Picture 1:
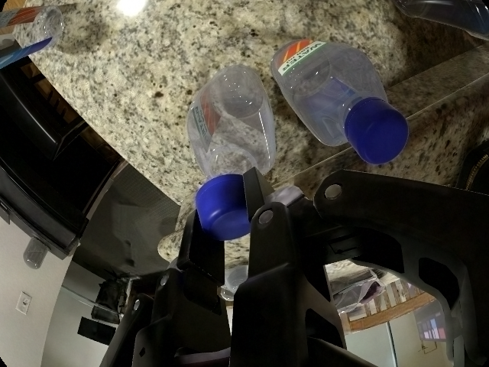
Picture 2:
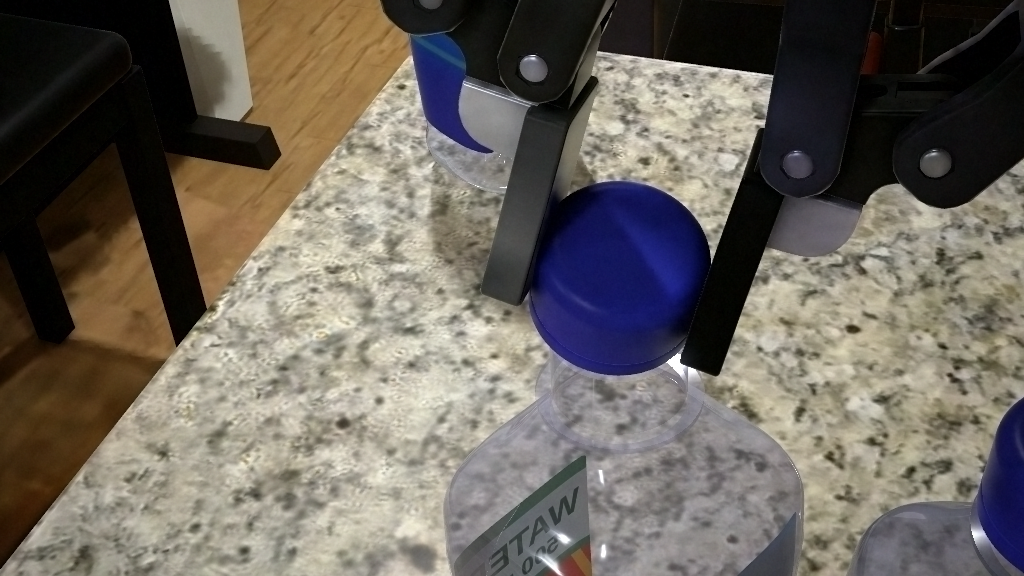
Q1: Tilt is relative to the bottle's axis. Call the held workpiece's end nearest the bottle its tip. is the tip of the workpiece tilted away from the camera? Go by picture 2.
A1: yes
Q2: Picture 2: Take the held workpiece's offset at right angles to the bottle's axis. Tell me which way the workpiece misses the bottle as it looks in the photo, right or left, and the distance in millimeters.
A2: Left, 1.1 millimeters
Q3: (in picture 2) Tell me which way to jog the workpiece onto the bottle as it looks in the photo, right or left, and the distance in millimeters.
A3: Right, 1.1 millimeters
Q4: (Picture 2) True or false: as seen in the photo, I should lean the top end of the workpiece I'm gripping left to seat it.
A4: True
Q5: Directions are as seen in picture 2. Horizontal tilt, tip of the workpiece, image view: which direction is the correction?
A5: Right
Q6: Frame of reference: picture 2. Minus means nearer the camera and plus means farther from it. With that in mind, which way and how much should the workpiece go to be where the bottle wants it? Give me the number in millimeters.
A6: -1.1 mm
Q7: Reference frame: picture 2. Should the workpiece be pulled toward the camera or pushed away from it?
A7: pulled
